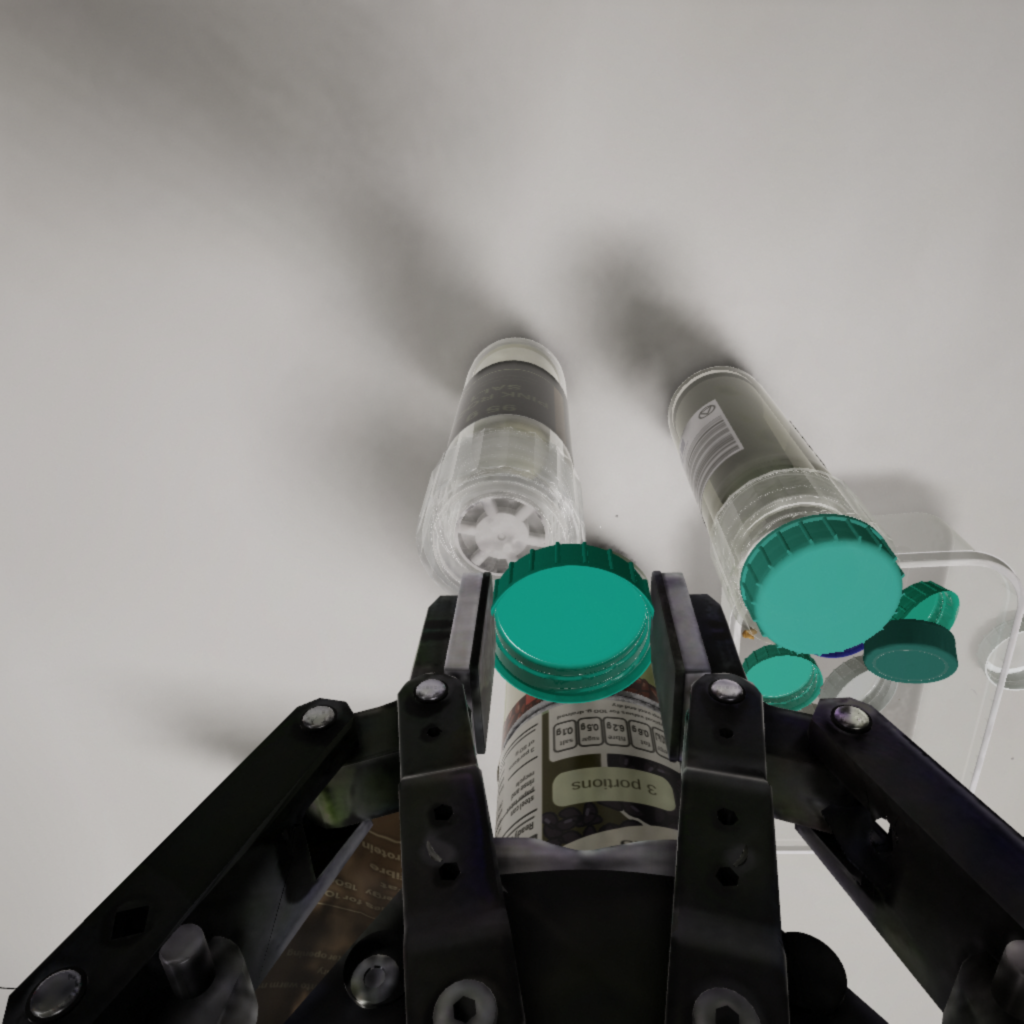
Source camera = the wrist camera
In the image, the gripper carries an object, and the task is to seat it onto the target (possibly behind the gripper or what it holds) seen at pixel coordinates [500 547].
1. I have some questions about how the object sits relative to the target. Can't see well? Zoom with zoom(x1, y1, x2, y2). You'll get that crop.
zoom(310, 360, 820, 870)
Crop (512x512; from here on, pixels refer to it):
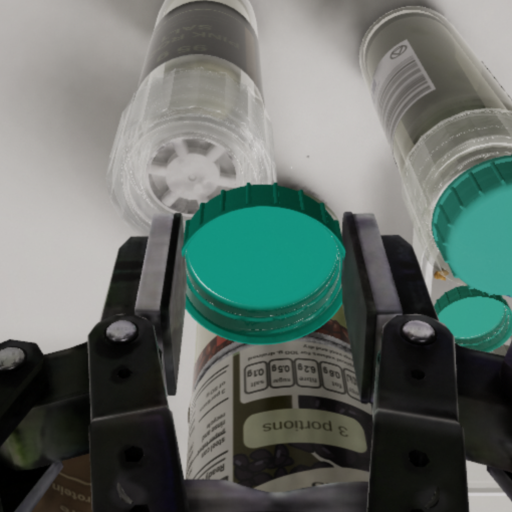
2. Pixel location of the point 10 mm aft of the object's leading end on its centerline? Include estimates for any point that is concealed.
(262,274)
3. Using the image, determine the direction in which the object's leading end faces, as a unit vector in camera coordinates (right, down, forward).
[0.05, -0.51, 0.86]
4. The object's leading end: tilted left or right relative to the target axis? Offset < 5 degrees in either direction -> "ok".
ok
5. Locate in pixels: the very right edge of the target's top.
(260,189)
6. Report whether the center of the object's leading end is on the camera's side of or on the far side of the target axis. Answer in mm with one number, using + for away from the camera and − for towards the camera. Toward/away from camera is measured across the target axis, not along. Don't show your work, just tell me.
0
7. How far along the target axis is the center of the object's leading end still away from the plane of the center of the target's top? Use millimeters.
25 mm
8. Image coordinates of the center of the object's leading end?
(261,247)
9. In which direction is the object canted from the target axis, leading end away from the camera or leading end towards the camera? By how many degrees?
Towards, 1.3 degrees
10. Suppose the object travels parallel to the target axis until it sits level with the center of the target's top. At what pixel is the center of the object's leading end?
(258,191)
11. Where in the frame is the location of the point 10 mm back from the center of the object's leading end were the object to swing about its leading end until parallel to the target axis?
(262,273)
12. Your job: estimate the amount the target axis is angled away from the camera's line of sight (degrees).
32.3 degrees
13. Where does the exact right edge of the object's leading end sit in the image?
(344,250)
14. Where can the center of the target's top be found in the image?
(191,188)
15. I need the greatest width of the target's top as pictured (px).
138 px
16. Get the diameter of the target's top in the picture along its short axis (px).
115 px
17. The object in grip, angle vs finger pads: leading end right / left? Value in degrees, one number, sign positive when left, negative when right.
-0.3
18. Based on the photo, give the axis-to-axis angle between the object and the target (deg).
1.5 degrees
